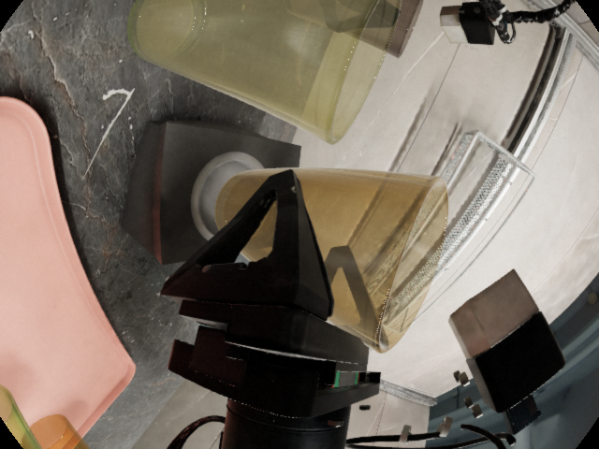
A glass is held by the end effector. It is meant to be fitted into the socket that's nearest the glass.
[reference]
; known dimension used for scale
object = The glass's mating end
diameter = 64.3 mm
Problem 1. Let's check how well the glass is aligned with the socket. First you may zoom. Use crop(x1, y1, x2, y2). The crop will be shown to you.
crop(110, 40, 480, 410)
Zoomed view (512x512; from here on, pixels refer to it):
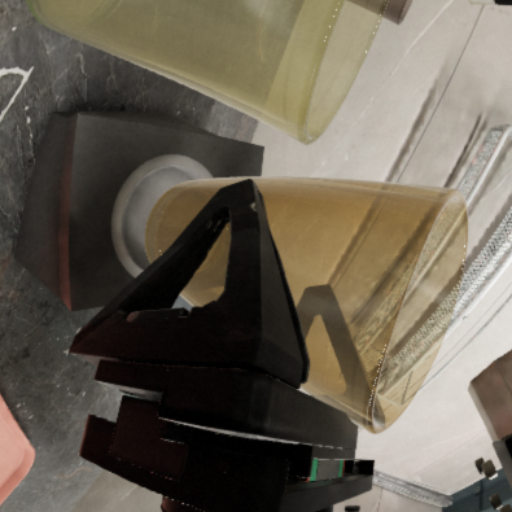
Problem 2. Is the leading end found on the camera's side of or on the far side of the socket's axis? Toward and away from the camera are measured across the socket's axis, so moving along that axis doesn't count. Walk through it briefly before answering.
Leading end at [189, 232], socket at [172, 221]
Gap along the axis ≈ 4.8 mm
Pushed straight in, it lands at [185, 231]
Its miss has a component of 14.3 px away from the camera
Scale that way ≈ 1.39 px/mm
Offset = 14.3 / 1.39 = 10.3 mm
Answer: Far side
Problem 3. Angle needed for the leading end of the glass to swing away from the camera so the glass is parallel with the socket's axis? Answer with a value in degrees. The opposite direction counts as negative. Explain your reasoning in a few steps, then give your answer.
Leading end at [189, 232]
50 mm back along its center line: [247, 253]
If it were straight, that would be at [250, 249]
The difference has a component of 1.7 px towards the camera
At about 1.42 px/mm, that's 1.7 / 1.42 = 1.2 mm
Its rear end leans asin(1.2 / 50) = 1° that way, so its leading end points away from the camera
Answer: -1
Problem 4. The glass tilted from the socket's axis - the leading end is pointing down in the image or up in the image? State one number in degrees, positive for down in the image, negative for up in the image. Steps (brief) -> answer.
Leading end at [189, 232]
50 mm back along its center line: [247, 253]
If it were straight, that would be at [250, 249]
The difference has a component of 4.2 px down in the image
At about 2.1 px/mm, that's 4.2 / 2.1 = 2.0 mm
Its rear end leans asin(2.0 / 50) = 2° that way, so its leading end points up in the image
Answer: -2
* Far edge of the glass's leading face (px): [226, 242]
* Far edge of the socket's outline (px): [213, 233]
